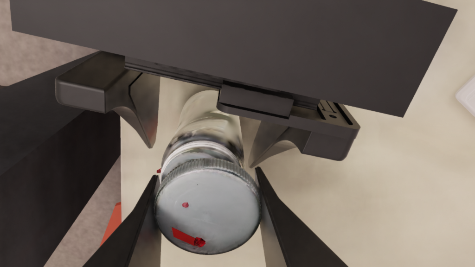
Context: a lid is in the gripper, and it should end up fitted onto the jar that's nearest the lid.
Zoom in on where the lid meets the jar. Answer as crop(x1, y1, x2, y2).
crop(130, 97, 300, 267)
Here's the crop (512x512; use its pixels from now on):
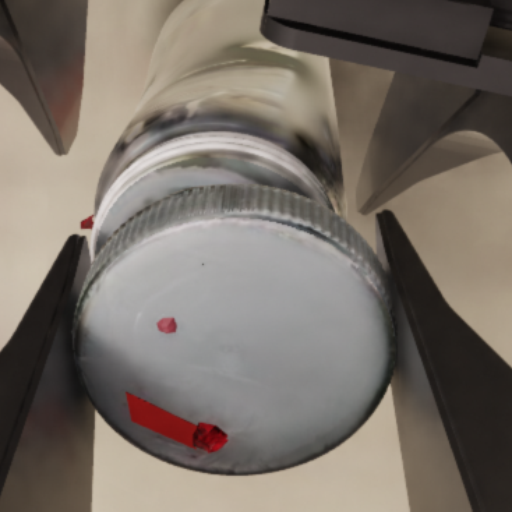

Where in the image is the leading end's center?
(238, 316)

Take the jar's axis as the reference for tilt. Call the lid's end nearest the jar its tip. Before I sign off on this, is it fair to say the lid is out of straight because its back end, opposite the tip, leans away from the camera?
Yes

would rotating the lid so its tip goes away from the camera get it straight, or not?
yes

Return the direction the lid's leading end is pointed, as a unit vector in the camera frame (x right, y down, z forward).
[-0.03, -0.41, 0.91]

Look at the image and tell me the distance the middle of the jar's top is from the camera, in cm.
17.9 cm

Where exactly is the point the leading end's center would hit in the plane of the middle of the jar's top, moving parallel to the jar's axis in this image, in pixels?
(242, 271)

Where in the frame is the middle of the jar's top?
(216, 265)

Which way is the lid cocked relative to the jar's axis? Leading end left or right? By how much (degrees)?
Right, 0.1°

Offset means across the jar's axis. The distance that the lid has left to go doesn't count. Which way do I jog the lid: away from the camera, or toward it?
toward

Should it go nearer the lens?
Yes

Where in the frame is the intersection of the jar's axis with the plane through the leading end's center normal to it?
(210, 310)

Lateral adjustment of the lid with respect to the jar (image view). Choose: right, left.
Left

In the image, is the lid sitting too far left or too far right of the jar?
Right

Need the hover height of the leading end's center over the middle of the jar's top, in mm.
14.2 mm
